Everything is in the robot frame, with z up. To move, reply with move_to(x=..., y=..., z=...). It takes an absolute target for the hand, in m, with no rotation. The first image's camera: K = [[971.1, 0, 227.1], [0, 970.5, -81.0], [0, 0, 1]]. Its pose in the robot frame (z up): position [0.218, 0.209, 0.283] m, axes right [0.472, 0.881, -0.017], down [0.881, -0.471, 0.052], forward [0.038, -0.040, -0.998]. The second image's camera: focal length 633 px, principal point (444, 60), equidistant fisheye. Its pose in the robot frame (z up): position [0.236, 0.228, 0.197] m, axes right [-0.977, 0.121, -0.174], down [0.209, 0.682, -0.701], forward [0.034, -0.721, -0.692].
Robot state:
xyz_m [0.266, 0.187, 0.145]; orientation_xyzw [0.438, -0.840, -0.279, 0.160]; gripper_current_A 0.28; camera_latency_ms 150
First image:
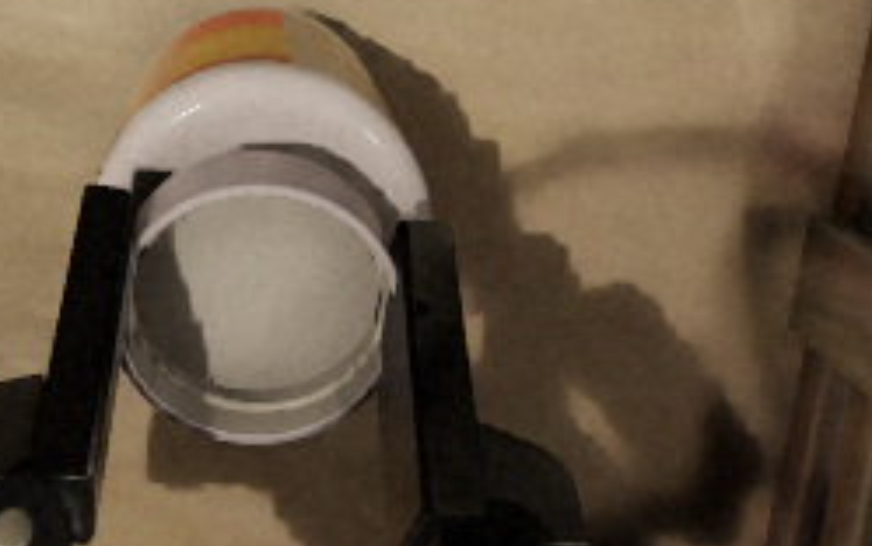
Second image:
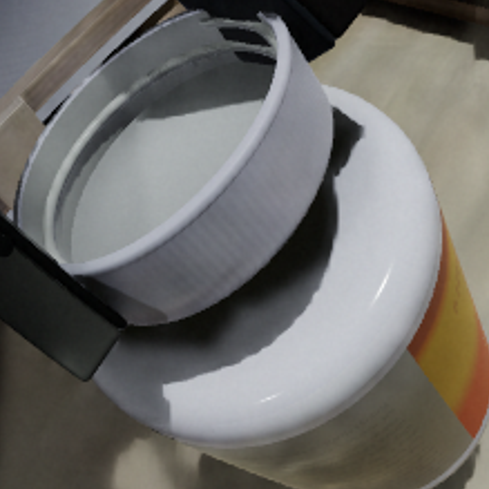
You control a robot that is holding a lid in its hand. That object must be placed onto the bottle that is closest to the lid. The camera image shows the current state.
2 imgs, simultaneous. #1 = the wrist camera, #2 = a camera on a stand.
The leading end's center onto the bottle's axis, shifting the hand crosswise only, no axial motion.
move_to(x=0.266, y=0.188, z=0.145)
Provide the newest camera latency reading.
150 ms
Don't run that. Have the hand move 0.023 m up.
move_to(x=0.266, y=0.187, z=0.168)
